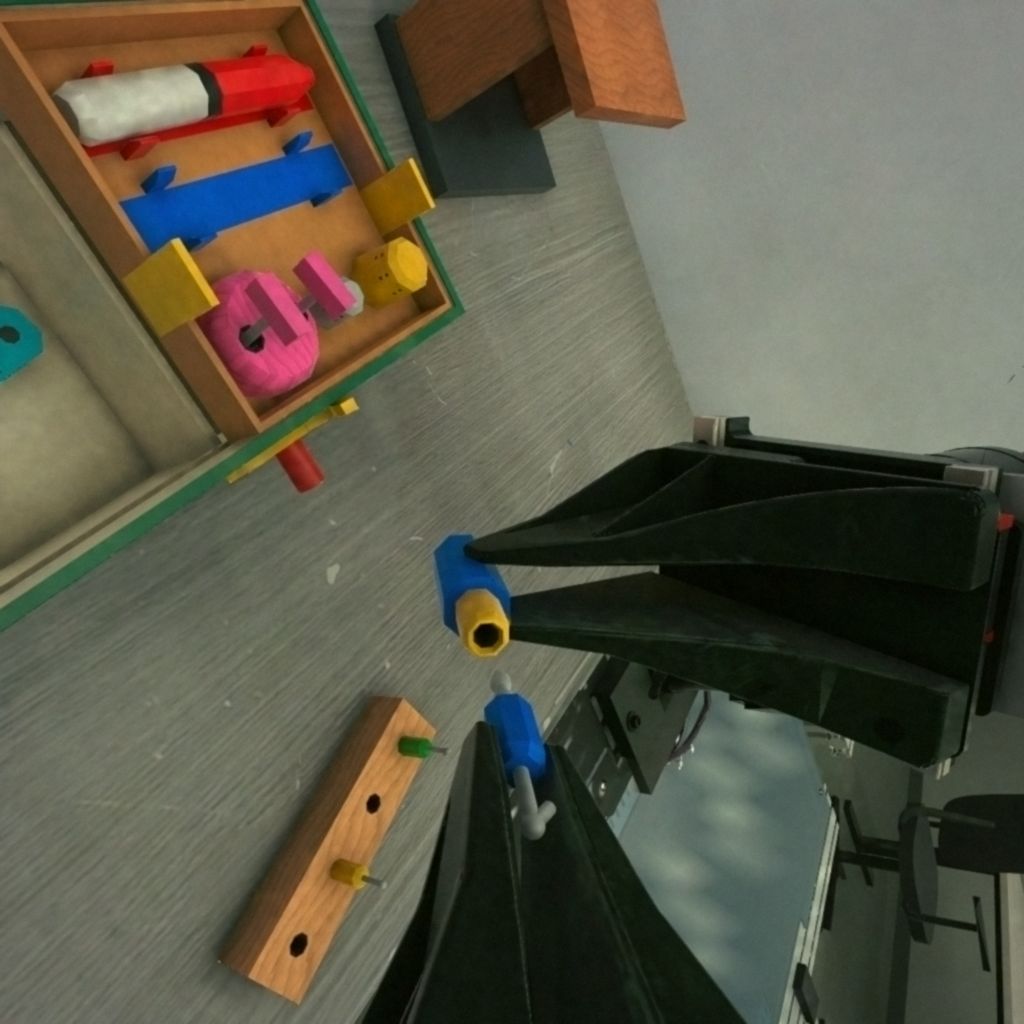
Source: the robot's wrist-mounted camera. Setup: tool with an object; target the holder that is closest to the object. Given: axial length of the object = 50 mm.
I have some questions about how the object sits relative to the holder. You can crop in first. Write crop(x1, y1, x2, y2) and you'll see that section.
crop(400, 580, 570, 750)
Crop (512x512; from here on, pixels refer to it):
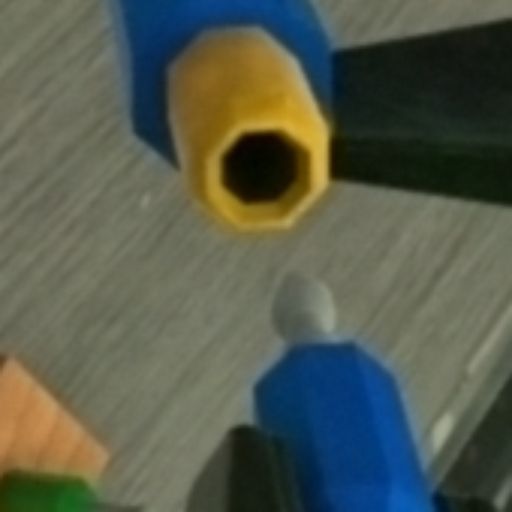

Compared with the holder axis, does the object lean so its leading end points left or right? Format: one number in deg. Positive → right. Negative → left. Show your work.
Leading end at (294, 278)
20 mm back along its center line: (329, 430)
If it were straight, that would be at (334, 433)
The difference has a component of 4.9 px left
At about 16.17 px/mm, that's 4.9 / 16.17 = 0.3 mm
Its back end leans asin(0.3 / 20) = 1° that way, so its leading end points right
Answer: 1

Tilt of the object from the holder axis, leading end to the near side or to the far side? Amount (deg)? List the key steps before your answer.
If it were straight, the object would be seen about 29° from end-on
It's seen about 28° from end-on
Its back end leans 29 - 28 = 1° to the near side, so its leading end points to the far side
Answer: 1 degree to the far side

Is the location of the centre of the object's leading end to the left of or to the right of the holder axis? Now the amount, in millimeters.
0.4 mm right

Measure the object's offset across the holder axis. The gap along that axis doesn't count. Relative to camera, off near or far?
Far

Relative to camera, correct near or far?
Near

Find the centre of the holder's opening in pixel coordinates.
(261, 174)

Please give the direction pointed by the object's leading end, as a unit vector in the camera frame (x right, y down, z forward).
[-0.13, -0.24, 0.96]

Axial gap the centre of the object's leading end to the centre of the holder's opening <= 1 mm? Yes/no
no

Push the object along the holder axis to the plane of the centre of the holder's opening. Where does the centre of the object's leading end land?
(276, 208)

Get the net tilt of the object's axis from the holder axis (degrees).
1
